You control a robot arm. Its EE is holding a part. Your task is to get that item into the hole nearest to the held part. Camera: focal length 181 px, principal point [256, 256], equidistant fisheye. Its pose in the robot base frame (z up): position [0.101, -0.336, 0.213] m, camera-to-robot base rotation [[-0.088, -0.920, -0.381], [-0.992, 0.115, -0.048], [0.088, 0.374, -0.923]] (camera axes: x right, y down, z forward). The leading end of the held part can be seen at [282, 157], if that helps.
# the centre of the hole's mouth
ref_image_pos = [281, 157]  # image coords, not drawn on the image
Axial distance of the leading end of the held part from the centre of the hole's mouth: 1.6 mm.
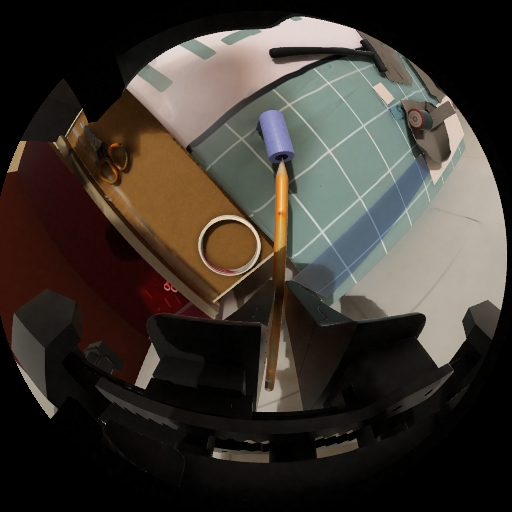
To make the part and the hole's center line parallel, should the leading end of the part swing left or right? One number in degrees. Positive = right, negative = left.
-12

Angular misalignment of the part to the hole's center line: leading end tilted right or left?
right

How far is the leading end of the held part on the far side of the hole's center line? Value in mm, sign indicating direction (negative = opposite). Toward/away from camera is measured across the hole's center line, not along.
-3.4

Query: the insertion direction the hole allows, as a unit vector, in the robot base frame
[0.94, 0.05, -0.34]

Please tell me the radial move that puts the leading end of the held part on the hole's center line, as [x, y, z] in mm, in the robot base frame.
[-1.1, -0.8, -3.1]
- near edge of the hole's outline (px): [281, 154]
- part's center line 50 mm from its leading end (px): [280, 235]
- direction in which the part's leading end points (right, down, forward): [0.04, -1.00, -0.09]
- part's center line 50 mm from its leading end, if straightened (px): [298, 234]
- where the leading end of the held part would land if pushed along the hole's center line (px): [281, 155]
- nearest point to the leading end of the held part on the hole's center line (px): [282, 159]
